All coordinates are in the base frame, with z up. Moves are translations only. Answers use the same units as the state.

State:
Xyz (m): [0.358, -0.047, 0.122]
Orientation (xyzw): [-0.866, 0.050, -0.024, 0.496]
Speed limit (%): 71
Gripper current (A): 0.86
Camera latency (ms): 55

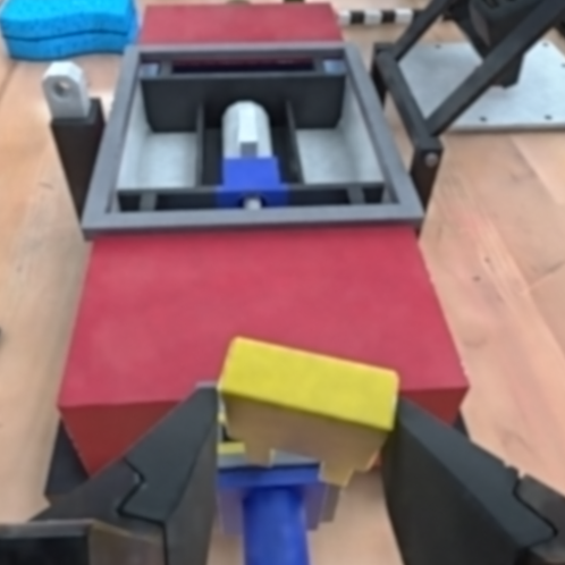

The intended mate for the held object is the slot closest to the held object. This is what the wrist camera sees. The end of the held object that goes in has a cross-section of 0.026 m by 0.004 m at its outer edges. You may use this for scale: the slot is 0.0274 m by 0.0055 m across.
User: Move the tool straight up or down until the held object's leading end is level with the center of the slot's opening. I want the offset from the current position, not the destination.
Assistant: [0.000, 0.000, -0.002]
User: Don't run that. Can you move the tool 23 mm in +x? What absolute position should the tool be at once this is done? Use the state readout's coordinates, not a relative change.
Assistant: [0.381, -0.047, 0.122]
